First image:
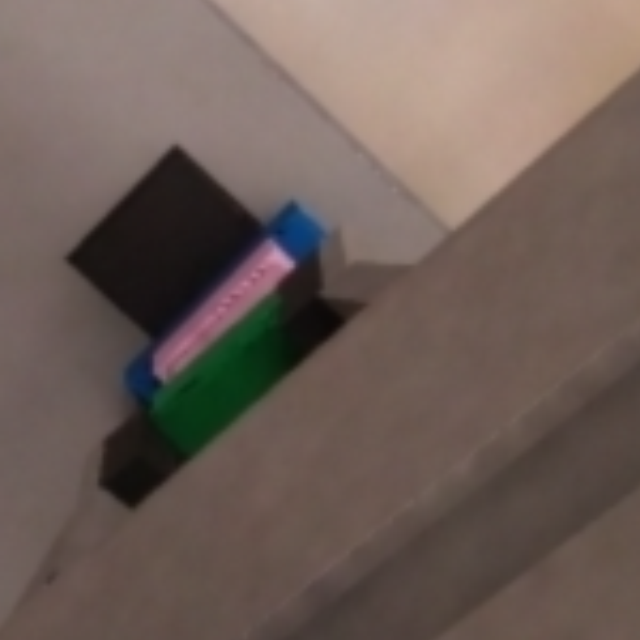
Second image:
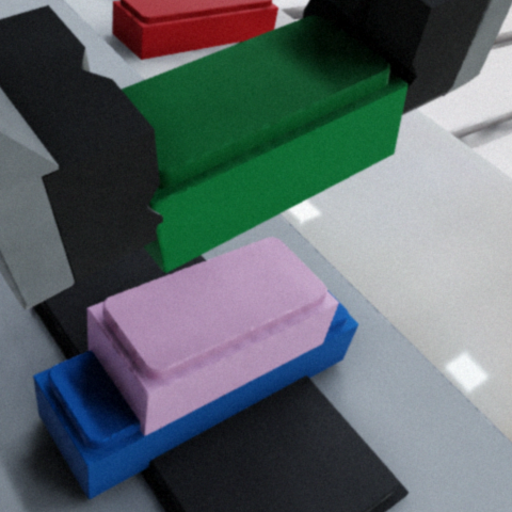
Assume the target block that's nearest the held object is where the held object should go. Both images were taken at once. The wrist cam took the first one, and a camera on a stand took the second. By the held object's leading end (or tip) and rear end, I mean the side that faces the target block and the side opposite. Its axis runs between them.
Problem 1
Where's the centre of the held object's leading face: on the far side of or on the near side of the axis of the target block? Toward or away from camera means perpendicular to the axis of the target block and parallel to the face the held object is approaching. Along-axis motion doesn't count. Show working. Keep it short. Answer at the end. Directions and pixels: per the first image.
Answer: The first image: leading end at (255, 366), target block at (245, 343)
The second image: leading end at (248, 169), target block at (221, 295)
Let g be the gap along the axis, d the offset away from the first image's camera, and s the offset to the right in the first image
s ≈ 0.7 mm
In the first image it looks 4.0 mm out along the axis: 0.31 g + 0.95 d = 4.0
In the second image it looks 15.1 mm out along the axis: 0.69 g - 0.71 d + 0.15 s = 15.1
Solving: g = 19.5 mm, d = -2.2 mm
Answer: Near side
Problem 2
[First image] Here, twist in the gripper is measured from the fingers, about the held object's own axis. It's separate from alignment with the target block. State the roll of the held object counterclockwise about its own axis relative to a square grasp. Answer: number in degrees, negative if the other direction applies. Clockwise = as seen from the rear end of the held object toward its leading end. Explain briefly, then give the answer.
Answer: Across its leading end, its midline runs from (221, 333) to (289, 398)
Square in the fingers, that would run from (221, 334) to (289, 398)
So it's rolled about 1° clockwise
Answer: -1
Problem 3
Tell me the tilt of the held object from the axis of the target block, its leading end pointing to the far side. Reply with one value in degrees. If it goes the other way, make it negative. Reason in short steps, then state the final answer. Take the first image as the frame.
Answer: Leading end at (255, 366)
10 mm back along its center line: (250, 394)
If it were straight, that would be at (261, 387)
The difference has a component of 4.8 px to the far side
At about 6.05 px/mm, that's 4.8 / 6.05 = 0.8 mm
Its rear end leans asin(0.8 / 10) = 5° that way, so its leading end points to the near side
Answer: -5
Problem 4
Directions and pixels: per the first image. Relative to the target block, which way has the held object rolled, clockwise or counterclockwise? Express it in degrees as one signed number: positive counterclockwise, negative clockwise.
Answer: -1
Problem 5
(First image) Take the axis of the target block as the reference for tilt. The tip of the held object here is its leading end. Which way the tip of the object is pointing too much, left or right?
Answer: It points too much to the right.
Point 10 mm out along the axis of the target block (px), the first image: (250, 361)
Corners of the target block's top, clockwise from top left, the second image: (97, 298), (276, 232), (334, 292), (152, 376)
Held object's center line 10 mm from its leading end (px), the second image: (246, 96)
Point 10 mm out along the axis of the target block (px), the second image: (232, 241)
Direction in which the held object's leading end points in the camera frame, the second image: [-0.01, 0.60, 0.80]
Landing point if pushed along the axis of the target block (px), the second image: (225, 283)
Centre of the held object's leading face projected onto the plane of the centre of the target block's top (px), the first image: (245, 331)
